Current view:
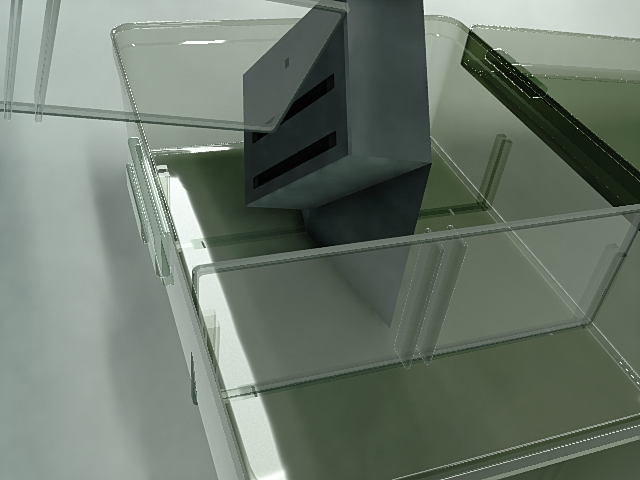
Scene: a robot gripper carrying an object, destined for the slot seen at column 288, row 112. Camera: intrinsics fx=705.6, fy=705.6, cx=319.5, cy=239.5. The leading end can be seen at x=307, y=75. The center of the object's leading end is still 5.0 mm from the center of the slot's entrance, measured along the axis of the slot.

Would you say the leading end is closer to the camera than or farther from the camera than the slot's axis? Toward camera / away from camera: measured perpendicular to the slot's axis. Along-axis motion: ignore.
Closer
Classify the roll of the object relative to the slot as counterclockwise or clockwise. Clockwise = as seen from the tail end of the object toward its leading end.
Counterclockwise
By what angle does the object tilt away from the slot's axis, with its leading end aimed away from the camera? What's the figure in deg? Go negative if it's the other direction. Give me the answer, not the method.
1
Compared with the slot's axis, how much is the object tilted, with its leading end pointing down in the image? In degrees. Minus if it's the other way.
-1
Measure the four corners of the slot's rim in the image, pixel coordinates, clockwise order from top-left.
x=256, y=129, x=326, y=79, x=327, y=91, x=257, y=140
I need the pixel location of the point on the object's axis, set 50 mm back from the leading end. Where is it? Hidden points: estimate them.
x=57, y=43
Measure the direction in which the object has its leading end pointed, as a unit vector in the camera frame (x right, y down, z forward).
[0.89, 0.01, 0.46]
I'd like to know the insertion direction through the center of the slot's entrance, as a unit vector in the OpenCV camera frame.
[0.89, 0.03, 0.45]
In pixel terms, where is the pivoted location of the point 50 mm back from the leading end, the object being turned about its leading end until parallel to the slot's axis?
x=57, y=37
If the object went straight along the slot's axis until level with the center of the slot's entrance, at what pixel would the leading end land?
x=328, y=78
